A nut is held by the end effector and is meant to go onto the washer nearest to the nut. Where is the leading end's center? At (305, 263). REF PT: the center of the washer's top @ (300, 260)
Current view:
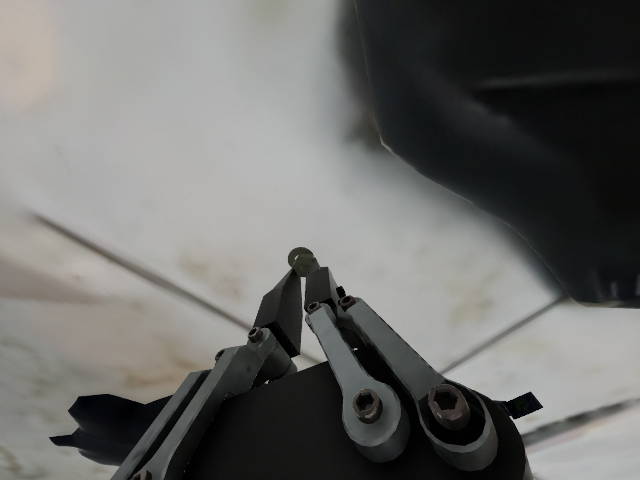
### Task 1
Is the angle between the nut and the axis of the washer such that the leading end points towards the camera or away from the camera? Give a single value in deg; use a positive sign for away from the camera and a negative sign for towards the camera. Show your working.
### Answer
Leading end at (305, 263)
10 mm back along its center line: (305, 271)
If it were straight, that would be at (305, 272)
The difference has a component of 1.3 px towards the camera
At about 1.37 px/mm, that's 1.3 / 1.37 = 0.9 mm
Its back end leans asin(0.9 / 10) = 5° that way, so its leading end points away from the camera
So: 5
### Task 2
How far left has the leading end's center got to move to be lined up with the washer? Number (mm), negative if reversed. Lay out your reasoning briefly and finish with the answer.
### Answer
Leading end at (305, 263), washer at (300, 260)
Gap along the axis ≈ 3.0 mm
Pushed straight on, it lands at (305, 260)
Its miss has a component of 4.8 px right
Scale that way ≈ 1.54 px/mm
Offset = 4.8 / 1.54 = 3.1 mm
So: 3.1
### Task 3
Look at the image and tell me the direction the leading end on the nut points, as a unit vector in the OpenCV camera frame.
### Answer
[-0.03, -0.38, 0.92]
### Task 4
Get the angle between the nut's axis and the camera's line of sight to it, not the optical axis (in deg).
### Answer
28 degrees
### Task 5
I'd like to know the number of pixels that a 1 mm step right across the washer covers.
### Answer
1.5
